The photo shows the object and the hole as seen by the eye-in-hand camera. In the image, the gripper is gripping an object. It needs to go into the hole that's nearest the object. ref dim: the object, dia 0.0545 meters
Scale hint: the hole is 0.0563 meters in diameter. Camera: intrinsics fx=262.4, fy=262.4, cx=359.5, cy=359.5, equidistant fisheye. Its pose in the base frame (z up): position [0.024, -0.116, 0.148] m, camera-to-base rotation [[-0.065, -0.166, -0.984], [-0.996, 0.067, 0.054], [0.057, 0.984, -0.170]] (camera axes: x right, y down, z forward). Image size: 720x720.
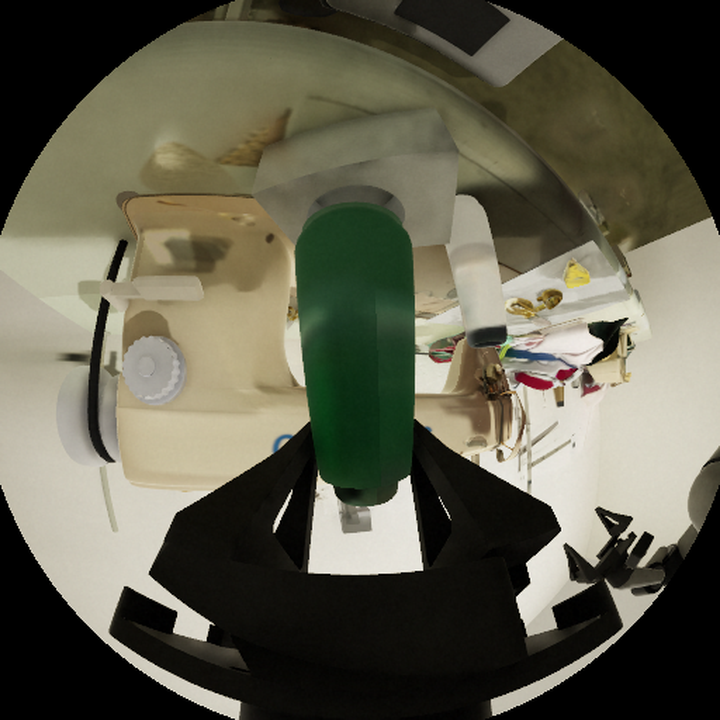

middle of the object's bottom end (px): (352, 233)
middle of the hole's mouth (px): (356, 219)
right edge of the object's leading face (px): (402, 232)
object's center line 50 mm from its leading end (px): (357, 333)
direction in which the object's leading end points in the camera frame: [-0.05, -0.99, 0.11]
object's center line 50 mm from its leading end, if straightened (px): (358, 331)
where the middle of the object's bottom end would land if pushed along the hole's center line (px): (350, 201)
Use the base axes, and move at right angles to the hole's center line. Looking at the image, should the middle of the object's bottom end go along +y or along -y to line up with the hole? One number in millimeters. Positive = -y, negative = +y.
1.6
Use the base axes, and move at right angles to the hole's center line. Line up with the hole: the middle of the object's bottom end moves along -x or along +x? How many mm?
-x, 16.0 mm
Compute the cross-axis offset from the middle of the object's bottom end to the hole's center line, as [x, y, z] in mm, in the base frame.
[-16.0, -1.6, 0.0]
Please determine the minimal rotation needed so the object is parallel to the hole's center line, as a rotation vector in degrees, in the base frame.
[0, 4, 0]
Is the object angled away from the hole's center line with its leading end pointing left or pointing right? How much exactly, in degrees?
0°
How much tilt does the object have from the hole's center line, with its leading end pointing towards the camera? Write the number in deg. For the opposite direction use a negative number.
4
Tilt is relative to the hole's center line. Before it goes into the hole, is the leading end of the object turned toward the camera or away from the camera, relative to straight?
toward
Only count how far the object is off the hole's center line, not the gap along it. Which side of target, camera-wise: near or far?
Near.
